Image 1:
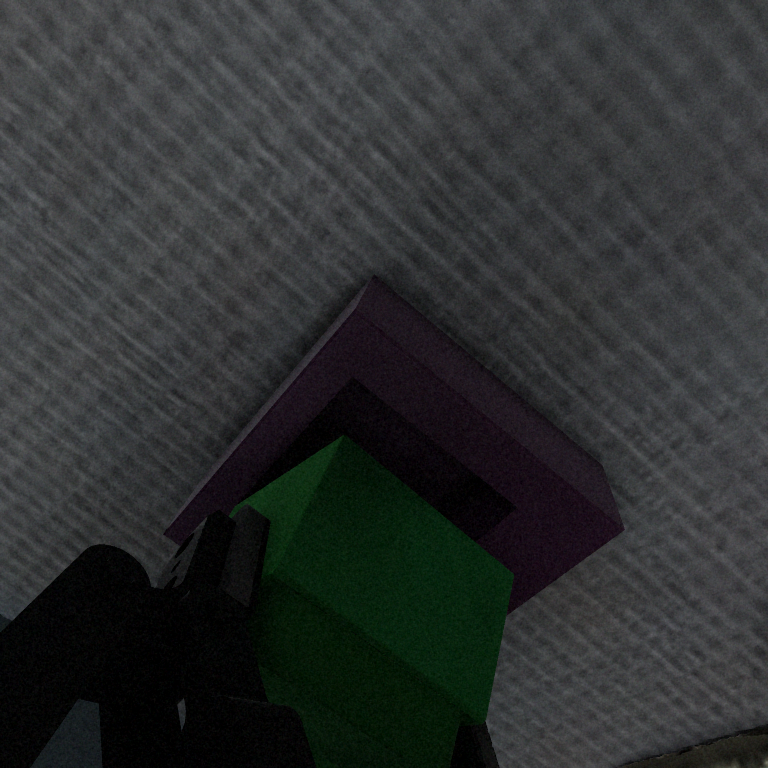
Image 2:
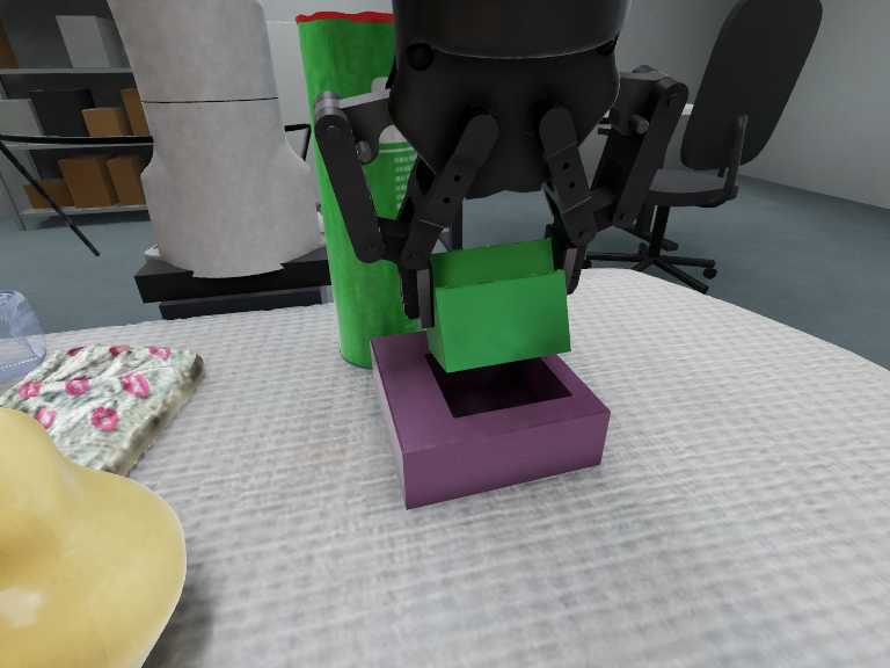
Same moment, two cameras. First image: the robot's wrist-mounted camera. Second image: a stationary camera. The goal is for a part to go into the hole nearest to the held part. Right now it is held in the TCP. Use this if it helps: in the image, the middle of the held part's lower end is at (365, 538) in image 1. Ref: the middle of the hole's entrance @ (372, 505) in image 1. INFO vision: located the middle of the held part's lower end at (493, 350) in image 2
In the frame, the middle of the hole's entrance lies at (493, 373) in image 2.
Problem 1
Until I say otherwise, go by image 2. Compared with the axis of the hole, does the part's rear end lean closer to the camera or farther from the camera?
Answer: farther
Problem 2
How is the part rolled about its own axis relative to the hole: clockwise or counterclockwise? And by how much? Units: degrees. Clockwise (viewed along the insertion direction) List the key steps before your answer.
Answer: Across its leading end, its midline runs from (436, 359) to (548, 341)
Matched to the hole, that would run from (437, 360) to (546, 340)
So it's rolled about 5° clockwise
So: clockwise, 5°
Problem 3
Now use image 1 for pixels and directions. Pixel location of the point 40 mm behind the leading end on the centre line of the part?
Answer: (309, 675)
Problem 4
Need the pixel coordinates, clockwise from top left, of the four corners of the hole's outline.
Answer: (352, 376), (517, 507), (388, 612), (236, 504)
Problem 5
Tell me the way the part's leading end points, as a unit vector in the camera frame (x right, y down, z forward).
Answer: [0.31, -0.64, 0.70]
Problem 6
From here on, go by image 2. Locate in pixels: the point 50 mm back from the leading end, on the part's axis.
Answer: (482, 254)
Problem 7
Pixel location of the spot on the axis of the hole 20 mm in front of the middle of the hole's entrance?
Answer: (494, 341)
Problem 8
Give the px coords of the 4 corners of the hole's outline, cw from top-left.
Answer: (424, 354), (523, 338), (573, 395), (453, 418)
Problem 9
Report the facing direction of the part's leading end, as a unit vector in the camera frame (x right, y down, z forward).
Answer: [0.13, 0.98, 0.17]
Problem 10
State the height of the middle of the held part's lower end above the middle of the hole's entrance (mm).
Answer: 14.4 mm
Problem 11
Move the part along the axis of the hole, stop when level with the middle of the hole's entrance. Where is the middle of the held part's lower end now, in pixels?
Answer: (492, 373)
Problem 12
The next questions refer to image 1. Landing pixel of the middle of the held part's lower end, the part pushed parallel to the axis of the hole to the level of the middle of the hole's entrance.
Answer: (372, 507)
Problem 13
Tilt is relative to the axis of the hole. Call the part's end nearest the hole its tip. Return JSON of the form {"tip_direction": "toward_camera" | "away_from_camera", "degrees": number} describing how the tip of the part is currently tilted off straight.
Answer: {"tip_direction": "toward_camera", "degrees": 19}
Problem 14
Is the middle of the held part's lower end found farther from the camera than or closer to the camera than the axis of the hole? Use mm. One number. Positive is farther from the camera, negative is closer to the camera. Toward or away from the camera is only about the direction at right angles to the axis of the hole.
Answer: 0.5
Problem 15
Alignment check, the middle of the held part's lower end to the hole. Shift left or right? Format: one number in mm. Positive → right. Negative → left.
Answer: -0.3
